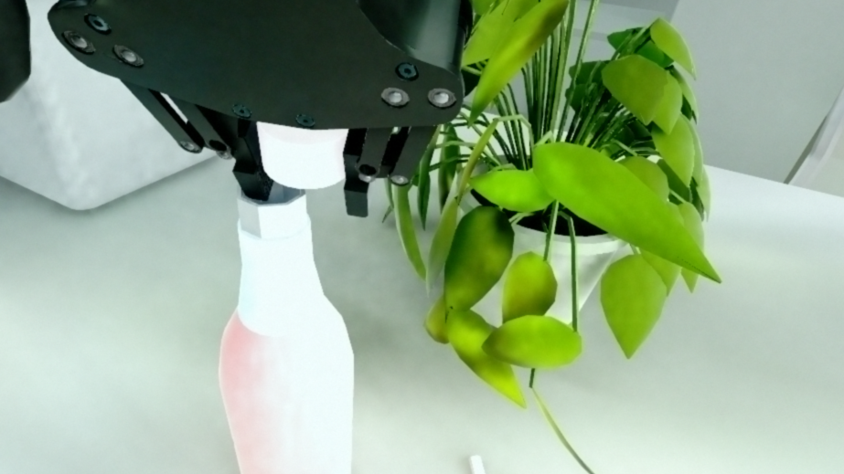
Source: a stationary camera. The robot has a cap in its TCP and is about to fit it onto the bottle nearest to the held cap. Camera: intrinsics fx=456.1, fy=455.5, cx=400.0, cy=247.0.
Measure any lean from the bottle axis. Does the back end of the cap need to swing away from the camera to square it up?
Yes
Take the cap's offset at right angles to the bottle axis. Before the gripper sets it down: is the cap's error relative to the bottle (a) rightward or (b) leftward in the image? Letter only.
a
